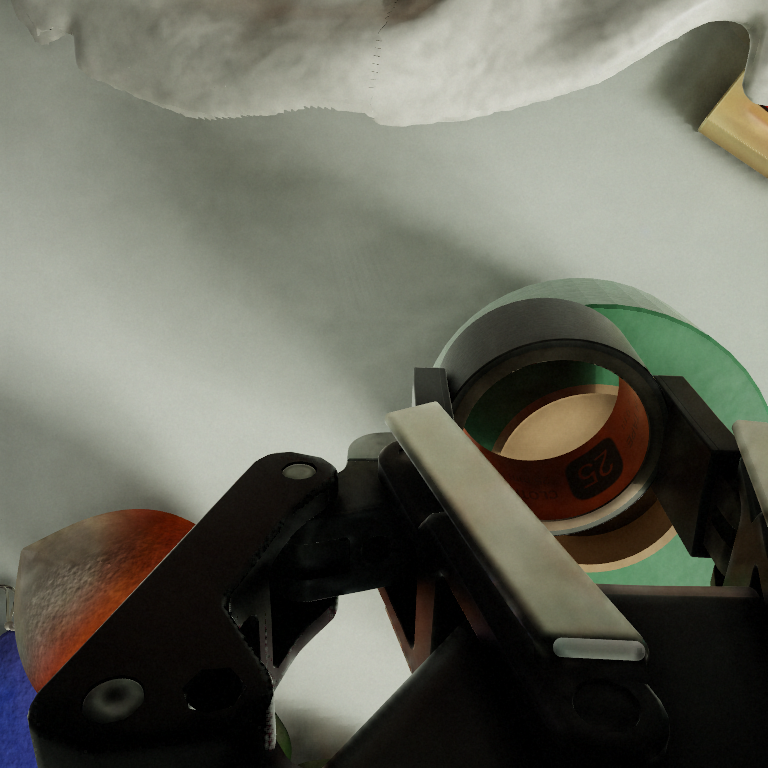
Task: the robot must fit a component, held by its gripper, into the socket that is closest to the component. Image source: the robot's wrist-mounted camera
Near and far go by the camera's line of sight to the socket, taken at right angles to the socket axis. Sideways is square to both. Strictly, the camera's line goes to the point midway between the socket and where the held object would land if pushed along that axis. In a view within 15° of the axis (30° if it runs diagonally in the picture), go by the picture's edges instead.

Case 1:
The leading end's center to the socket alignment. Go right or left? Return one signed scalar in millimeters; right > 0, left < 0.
5.2

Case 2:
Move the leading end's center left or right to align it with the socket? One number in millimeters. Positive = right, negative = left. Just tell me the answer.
5.2

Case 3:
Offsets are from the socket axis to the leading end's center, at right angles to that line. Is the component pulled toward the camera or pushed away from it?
pulled

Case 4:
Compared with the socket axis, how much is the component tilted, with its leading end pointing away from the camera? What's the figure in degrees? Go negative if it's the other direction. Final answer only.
-9

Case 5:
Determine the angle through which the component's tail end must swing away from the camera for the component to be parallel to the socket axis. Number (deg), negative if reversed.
-9

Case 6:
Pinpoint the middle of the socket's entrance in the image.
(591, 481)

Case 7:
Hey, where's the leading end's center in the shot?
(535, 391)

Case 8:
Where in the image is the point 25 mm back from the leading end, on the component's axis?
(555, 444)

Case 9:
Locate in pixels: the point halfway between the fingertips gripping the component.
(540, 406)

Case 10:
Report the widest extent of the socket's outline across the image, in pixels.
195 px

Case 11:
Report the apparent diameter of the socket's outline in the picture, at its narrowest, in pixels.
170 px

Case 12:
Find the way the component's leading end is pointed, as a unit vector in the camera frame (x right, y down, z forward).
[0.02, -0.42, 0.91]

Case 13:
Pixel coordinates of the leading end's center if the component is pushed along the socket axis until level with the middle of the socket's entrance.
(532, 380)

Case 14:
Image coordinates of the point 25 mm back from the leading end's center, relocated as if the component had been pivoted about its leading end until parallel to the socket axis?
(547, 428)
